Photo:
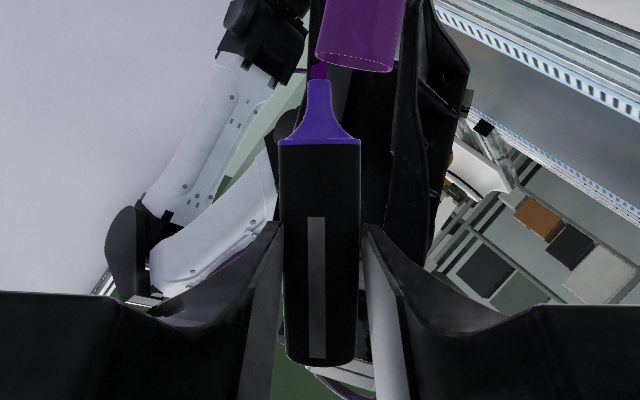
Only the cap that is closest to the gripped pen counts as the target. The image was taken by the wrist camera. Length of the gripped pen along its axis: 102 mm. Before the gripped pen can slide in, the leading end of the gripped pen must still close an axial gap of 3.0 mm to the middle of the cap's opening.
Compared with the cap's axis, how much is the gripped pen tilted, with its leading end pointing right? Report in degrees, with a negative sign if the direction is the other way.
-12
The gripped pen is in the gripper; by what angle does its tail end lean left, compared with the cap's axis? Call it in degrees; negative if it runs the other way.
-12
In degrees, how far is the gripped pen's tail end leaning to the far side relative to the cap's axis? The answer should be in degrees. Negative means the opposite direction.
-1
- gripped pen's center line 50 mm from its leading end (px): [320, 212]
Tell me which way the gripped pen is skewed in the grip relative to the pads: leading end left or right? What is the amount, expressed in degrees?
left, 1 degree
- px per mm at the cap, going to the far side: 0.7
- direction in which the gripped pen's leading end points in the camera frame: [-0.01, -1.00, -0.07]
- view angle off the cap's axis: 77 degrees
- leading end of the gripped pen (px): [319, 61]
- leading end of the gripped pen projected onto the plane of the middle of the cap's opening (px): [321, 52]
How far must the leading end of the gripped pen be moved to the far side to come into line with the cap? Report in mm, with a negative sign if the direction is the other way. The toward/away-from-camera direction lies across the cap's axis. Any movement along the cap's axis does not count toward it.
+5.2
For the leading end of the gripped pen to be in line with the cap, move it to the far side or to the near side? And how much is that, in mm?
far side, 5.2 mm
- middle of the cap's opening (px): [353, 62]
